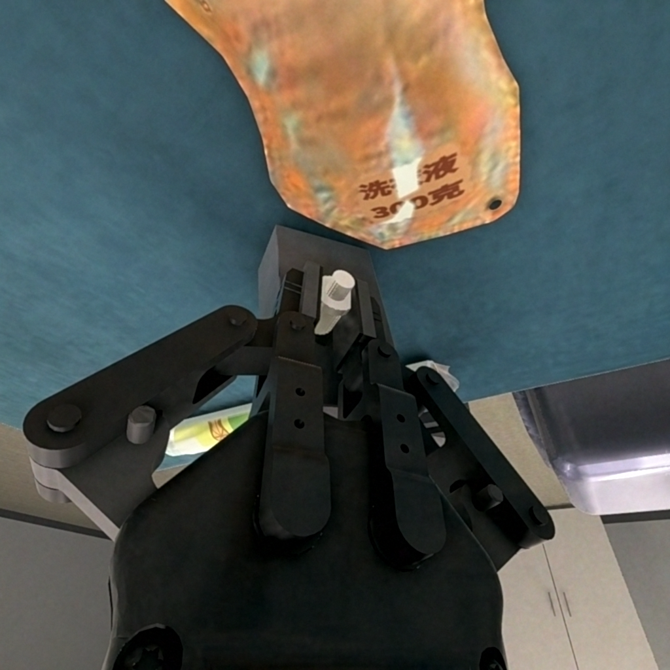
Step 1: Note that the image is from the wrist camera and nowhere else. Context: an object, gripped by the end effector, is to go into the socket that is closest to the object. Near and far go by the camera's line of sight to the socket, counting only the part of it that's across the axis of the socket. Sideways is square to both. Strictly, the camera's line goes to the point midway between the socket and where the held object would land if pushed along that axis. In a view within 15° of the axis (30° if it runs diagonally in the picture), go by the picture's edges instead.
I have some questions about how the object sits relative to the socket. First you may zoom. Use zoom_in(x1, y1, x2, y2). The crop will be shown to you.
zoom_in(270, 260, 380, 370)
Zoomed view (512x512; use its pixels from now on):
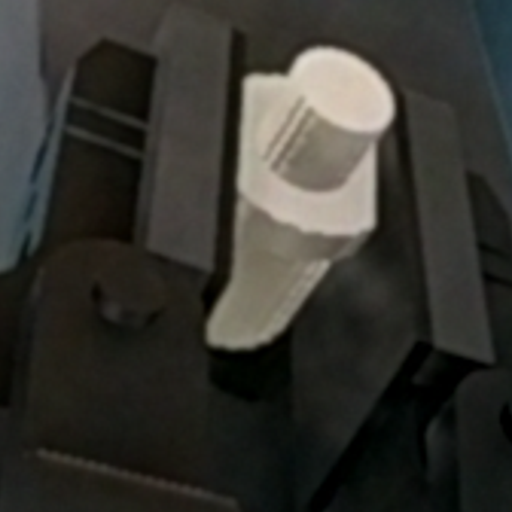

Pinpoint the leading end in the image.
(214, 287)

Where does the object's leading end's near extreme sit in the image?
(181, 335)

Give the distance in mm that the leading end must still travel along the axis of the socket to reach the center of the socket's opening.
3 mm

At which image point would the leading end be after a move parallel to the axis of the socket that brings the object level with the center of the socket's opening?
(201, 306)

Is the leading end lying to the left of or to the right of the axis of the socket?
left

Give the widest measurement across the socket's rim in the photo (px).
196

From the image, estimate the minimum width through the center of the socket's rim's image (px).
140

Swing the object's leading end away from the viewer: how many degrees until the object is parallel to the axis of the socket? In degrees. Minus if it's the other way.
0

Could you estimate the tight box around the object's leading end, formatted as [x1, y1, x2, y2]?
[140, 224, 286, 352]

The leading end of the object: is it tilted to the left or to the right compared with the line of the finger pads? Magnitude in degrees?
1° left

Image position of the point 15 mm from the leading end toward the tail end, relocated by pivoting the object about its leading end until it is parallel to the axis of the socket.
(280, 186)
